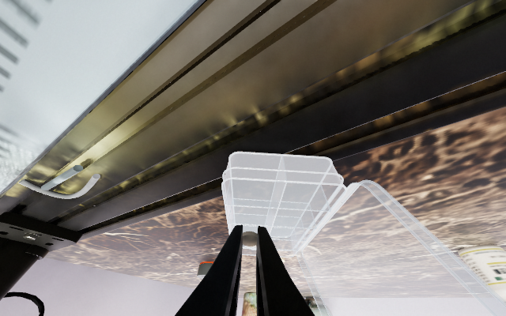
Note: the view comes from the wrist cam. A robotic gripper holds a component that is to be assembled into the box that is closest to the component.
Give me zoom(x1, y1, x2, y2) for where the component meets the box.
zoom(210, 160, 320, 270)
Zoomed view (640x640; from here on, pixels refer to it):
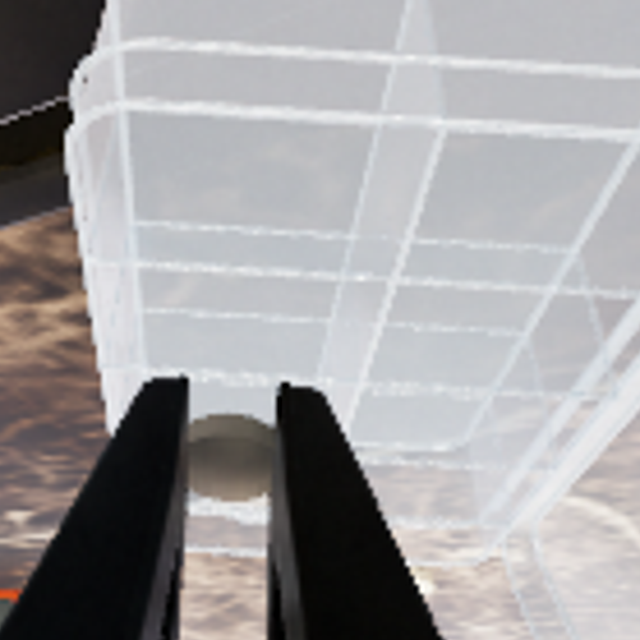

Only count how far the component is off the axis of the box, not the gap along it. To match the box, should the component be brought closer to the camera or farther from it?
Farther

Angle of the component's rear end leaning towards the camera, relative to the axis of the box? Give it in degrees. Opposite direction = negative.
+12

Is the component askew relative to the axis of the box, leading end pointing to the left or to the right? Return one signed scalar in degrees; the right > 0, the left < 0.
+1
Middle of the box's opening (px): (228, 415)
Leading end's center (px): (231, 436)
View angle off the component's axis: 58 deg
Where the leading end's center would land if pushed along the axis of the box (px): (235, 359)
